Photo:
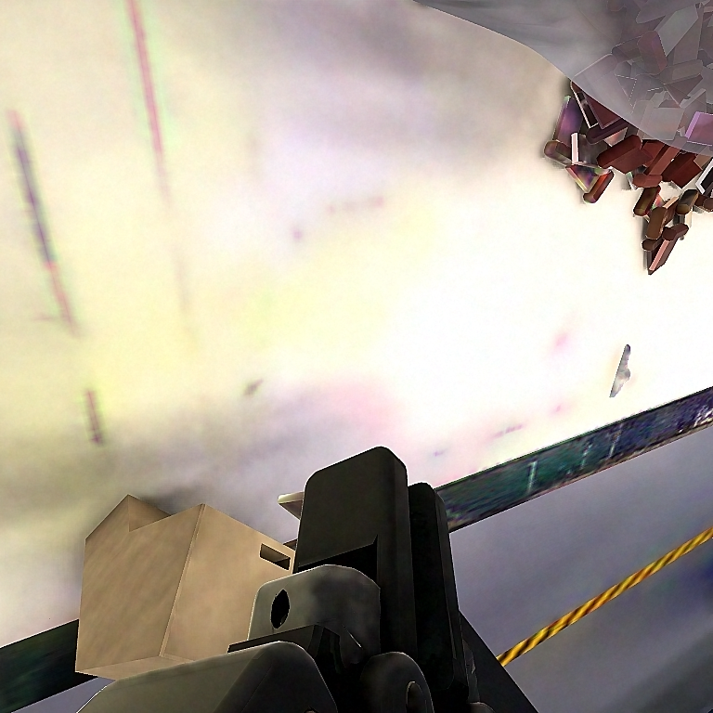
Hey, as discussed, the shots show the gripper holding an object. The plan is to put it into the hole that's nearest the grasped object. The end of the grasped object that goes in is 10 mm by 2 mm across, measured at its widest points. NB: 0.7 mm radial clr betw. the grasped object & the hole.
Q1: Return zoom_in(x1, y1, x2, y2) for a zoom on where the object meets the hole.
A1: zoom_in(170, 440, 350, 620)
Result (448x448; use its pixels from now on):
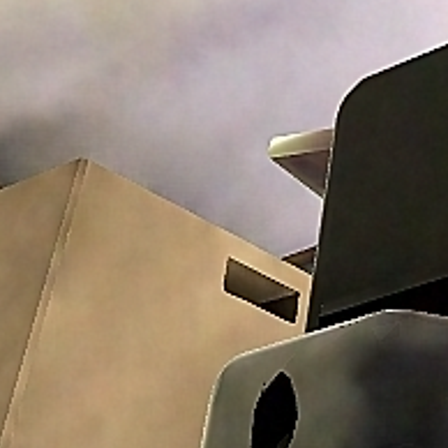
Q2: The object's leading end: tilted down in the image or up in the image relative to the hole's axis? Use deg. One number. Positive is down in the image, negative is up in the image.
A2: -8
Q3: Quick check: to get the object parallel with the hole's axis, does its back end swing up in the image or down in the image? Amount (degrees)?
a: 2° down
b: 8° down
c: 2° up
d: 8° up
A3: d
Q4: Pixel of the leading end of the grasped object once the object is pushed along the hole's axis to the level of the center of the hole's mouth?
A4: (183, 213)
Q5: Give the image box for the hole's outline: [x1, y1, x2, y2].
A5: [222, 256, 299, 324]
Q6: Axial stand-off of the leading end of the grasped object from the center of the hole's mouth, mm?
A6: 16.5 mm
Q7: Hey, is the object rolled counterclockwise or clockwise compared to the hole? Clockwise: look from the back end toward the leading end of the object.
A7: clockwise
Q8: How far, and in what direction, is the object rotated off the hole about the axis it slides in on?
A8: 5 degrees clockwise
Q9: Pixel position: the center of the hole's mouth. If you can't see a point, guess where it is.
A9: (262, 291)
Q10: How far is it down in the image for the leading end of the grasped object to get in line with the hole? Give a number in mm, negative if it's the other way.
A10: 9.9
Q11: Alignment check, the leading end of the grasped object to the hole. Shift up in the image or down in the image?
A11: down
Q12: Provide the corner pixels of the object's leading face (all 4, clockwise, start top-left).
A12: (272, 138), (334, 187), (329, 206), (265, 157)
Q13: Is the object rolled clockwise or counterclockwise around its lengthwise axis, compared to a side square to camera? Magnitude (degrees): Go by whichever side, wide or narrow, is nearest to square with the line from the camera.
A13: clockwise, 33°
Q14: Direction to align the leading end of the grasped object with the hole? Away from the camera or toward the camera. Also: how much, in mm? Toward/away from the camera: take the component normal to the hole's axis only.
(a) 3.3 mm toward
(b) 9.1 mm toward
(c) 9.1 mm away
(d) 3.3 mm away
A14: c
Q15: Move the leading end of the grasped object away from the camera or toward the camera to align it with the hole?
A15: away
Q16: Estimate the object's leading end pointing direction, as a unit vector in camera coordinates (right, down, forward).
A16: [-0.82, 0.28, 0.50]
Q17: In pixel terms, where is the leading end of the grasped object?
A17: (301, 172)
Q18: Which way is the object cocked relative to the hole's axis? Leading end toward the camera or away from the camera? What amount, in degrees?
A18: away, 3°
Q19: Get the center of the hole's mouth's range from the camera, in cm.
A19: 13.5 cm
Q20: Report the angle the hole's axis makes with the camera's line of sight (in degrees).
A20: 48°
